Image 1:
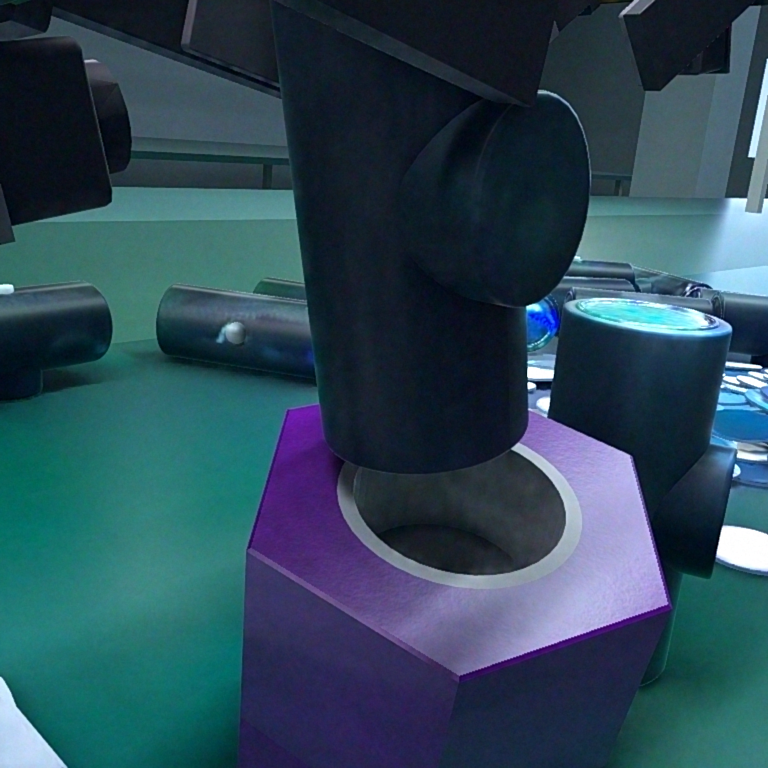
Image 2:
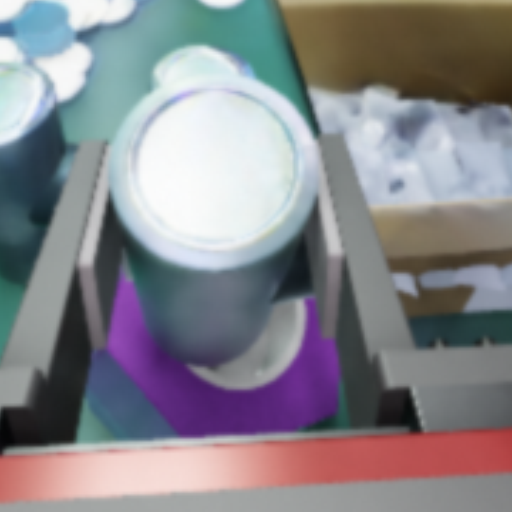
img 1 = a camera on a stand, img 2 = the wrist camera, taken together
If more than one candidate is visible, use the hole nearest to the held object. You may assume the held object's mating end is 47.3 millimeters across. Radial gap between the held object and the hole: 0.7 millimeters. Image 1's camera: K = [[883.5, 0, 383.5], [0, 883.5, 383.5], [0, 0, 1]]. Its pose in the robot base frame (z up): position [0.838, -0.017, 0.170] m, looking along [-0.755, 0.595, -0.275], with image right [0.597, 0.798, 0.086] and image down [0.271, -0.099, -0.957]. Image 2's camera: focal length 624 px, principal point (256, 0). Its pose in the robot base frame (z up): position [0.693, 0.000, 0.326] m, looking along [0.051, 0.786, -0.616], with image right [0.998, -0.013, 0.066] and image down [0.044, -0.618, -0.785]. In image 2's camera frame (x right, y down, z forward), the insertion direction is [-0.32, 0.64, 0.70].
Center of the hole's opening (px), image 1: (459, 496)
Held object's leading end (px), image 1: (425, 428)
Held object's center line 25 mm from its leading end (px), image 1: (418, 327)
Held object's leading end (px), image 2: (207, 292)
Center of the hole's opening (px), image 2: (236, 303)
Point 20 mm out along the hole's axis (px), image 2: (253, 286)
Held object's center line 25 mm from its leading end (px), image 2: (208, 272)
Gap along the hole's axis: 10.2 mm
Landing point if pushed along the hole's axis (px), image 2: (199, 301)
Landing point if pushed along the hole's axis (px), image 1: (419, 462)
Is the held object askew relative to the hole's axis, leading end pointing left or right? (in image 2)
Right
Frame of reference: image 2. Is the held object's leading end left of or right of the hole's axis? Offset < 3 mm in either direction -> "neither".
Left
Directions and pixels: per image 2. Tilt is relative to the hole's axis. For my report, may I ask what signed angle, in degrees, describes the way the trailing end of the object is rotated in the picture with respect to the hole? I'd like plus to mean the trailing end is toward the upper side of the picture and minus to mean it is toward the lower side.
-3°
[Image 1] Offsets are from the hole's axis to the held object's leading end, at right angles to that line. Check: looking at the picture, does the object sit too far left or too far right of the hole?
Too far left
